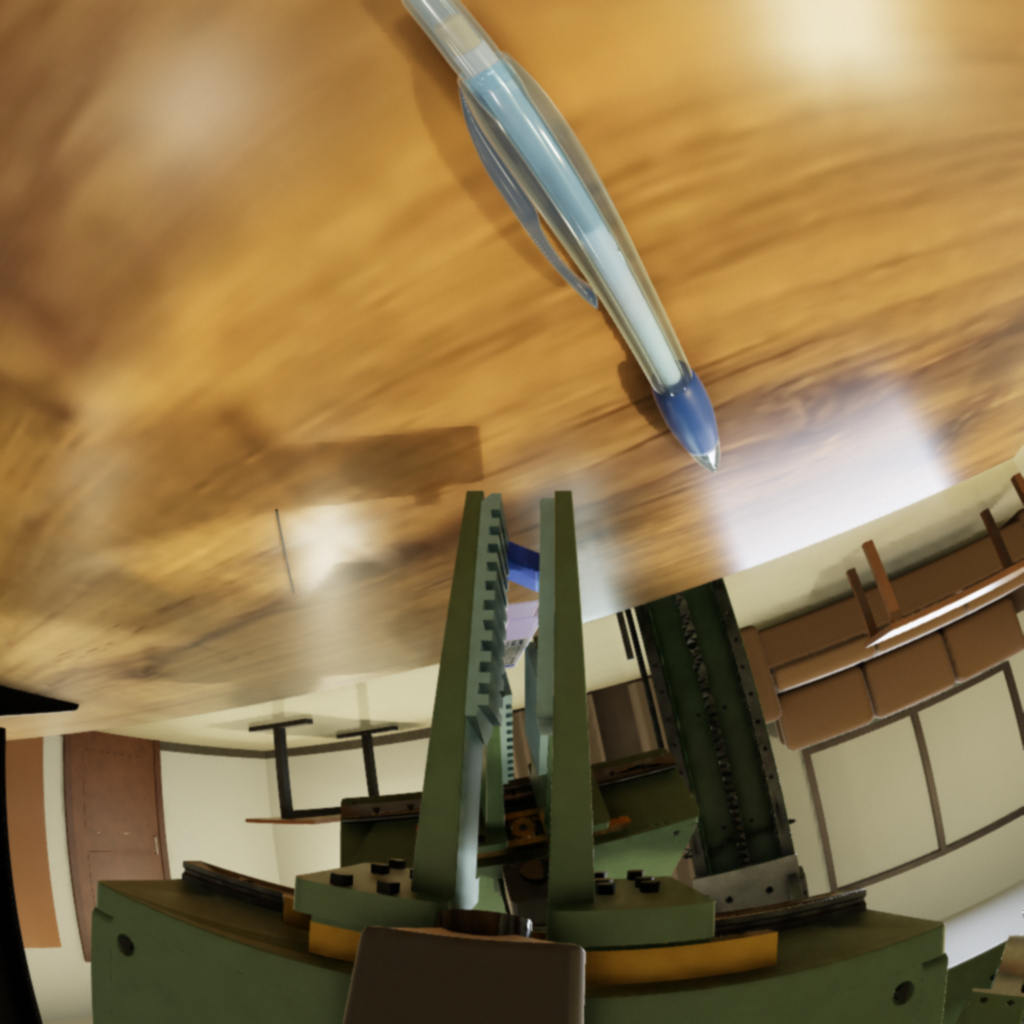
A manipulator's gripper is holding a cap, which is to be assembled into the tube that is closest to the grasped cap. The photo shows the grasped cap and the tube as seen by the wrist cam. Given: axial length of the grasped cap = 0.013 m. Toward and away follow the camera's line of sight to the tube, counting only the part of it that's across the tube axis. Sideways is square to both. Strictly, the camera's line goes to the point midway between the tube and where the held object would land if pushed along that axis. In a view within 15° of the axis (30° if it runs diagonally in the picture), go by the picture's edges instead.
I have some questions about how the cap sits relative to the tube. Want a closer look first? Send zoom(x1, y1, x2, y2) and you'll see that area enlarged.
zoom(480, 540, 580, 640)
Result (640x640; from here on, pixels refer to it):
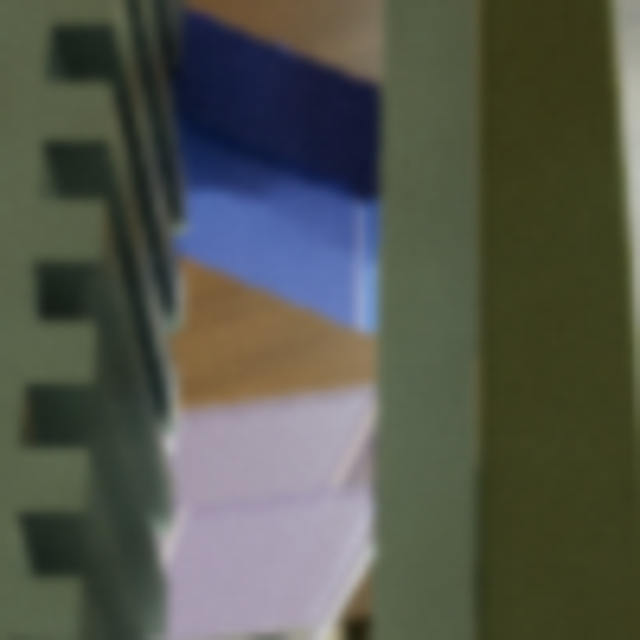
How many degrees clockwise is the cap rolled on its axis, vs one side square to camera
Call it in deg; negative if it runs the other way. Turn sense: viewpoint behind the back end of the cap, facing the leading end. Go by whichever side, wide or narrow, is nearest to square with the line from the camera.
33.0
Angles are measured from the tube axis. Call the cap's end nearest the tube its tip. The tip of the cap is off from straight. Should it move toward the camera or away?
away
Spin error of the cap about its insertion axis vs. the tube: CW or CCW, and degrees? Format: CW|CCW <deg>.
CW 37.7
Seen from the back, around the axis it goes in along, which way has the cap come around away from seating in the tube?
Clockwise
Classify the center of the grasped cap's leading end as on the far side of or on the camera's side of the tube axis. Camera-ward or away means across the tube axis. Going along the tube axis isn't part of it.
far side
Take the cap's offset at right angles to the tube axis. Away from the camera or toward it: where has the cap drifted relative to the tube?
Away from it
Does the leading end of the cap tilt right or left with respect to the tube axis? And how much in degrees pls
right, 12.3°
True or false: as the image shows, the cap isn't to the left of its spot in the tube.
False
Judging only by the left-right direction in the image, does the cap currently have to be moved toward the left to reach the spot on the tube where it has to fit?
No
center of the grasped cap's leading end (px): (291, 262)
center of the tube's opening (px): (283, 450)
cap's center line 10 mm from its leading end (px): (276, 135)
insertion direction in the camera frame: [-0.10, 0.47, 0.88]
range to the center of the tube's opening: 14.0 cm
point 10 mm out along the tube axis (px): (315, 372)
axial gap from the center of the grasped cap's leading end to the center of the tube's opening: 6.7 mm
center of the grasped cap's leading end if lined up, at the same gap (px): (304, 399)
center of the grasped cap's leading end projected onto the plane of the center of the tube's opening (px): (271, 319)
